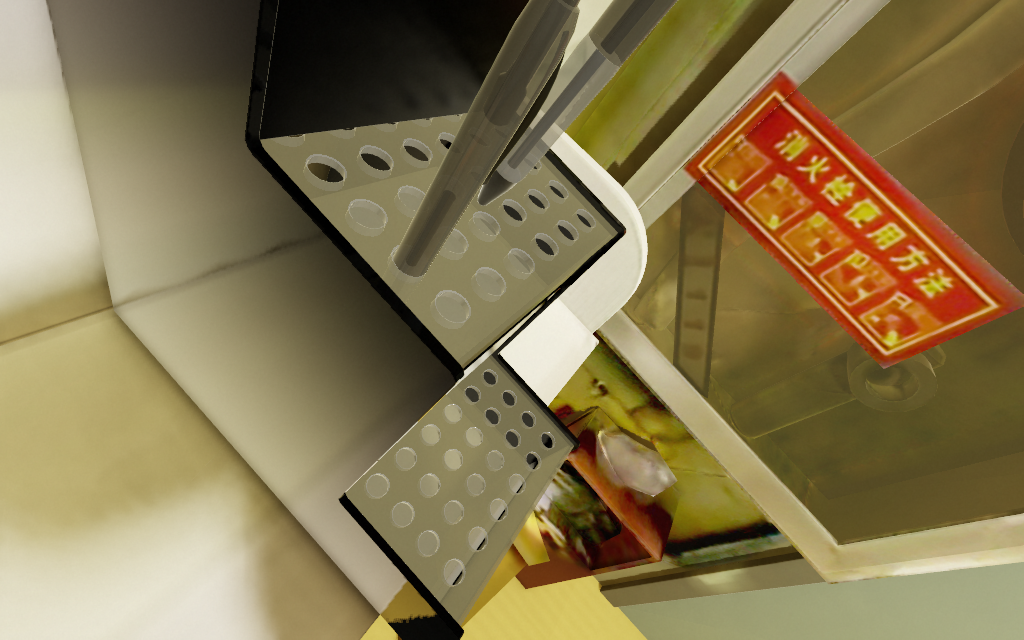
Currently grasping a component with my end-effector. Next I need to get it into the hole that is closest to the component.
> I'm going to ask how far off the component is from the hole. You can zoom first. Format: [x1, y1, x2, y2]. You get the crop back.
[380, 110, 540, 270]
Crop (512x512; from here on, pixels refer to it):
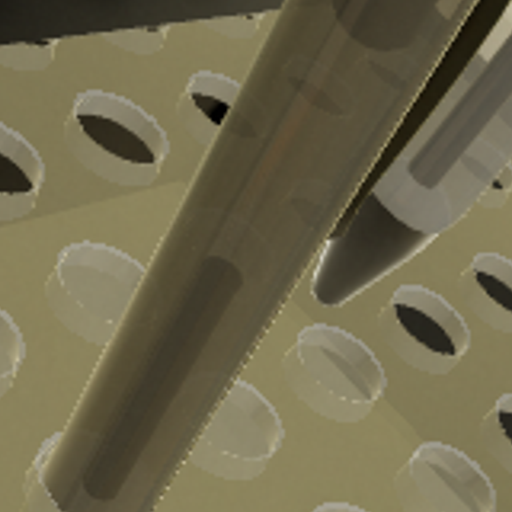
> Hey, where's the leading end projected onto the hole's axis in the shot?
(300, 307)
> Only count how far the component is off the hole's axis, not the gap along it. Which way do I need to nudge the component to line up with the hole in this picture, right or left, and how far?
Left, 1.3 mm
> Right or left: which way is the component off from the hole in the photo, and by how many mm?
Right, 1.3 mm
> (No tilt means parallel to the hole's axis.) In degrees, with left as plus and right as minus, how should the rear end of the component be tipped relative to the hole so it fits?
+5°
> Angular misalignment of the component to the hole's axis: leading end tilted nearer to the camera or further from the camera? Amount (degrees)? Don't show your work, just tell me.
2° further
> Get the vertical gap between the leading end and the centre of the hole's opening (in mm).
15.9
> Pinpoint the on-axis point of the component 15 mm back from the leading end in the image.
(408, 191)
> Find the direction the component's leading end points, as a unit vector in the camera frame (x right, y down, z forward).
[-0.57, 0.46, 0.68]
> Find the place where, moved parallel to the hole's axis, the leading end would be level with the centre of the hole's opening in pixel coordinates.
(254, 403)
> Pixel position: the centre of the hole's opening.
(232, 415)
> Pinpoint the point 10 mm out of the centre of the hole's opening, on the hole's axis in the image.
(274, 349)
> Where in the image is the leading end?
(323, 297)
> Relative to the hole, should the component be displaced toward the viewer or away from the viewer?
Toward the viewer
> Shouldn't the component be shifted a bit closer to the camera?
Yes
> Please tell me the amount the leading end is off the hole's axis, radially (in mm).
4.0
